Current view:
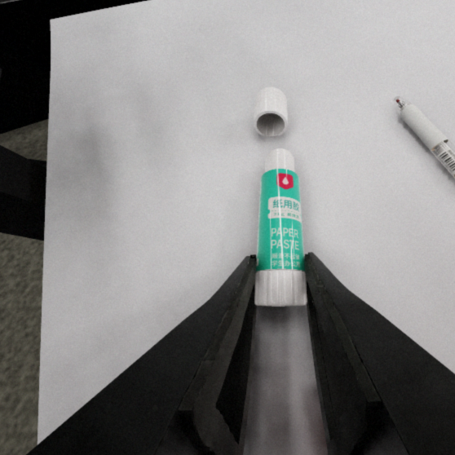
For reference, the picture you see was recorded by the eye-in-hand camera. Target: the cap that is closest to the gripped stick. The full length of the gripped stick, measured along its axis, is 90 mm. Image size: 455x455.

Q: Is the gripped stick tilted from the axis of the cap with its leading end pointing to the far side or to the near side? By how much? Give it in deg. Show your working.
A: Leading end at (279, 157)
50 mm back along its center line: (280, 225)
If it were straight, that would be at (280, 226)
The difference has a component of 1.2 px to the near side
At about 0.53 px/mm, that's 1.2 / 0.53 = 2.3 mm
Its rear end leans asin(2.3 / 50) = 3° that way, so its leading end points to the far side
Final answer: 3° to the far side
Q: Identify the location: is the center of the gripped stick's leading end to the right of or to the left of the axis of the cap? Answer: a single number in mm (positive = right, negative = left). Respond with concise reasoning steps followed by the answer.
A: Leading end at (279, 157), cap at (270, 125)
Gap along the axis ≈ 28.0 mm
Pushed straight in, it lands at (279, 127)
Its miss has a component of 8.9 px right
Scale that way ≈ 1.34 px/mm
Offset = 8.9 / 1.34 = 6.6 mm
Final answer: 6.6
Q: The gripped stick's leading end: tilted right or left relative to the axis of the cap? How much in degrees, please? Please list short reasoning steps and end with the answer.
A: Leading end at (279, 157)
50 mm back along its center line: (280, 225)
If it were straight, that would be at (280, 226)
The difference has a component of 0.3 px left
At about 1.74 px/mm, that's 0.3 / 1.74 = 0.2 mm
Its rear end leans asin(0.2 / 50) = 0° that way
Final answer: 0°
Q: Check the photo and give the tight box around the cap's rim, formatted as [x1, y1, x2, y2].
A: [256, 113, 284, 135]
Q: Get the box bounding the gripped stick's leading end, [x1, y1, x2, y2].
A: [267, 148, 292, 165]
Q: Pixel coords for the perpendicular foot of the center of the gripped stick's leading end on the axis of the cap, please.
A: (270, 155)
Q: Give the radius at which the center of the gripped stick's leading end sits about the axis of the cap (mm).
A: 6.9
